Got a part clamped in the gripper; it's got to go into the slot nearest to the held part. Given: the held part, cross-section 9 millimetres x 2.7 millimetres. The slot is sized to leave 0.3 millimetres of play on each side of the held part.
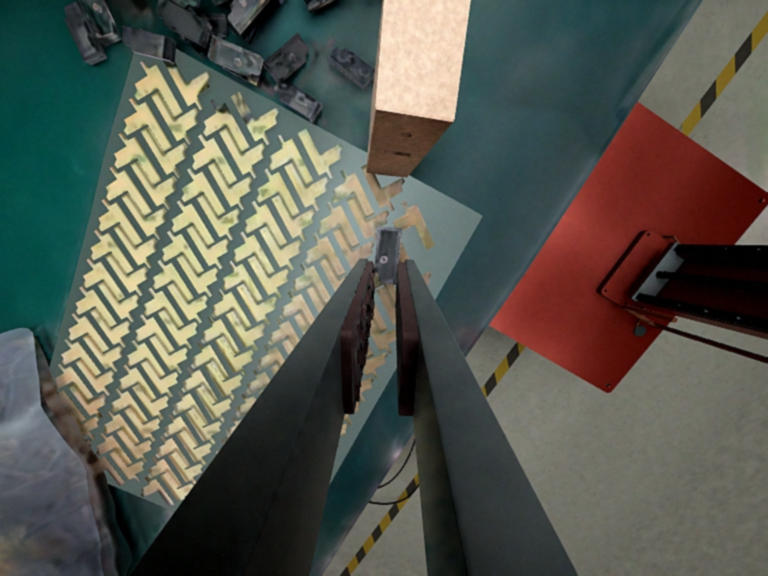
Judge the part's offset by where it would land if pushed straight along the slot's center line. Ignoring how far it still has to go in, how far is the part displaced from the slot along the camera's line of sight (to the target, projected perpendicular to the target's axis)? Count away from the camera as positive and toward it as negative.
-3.1 mm
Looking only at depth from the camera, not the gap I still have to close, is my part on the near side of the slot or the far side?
It's on the near side.
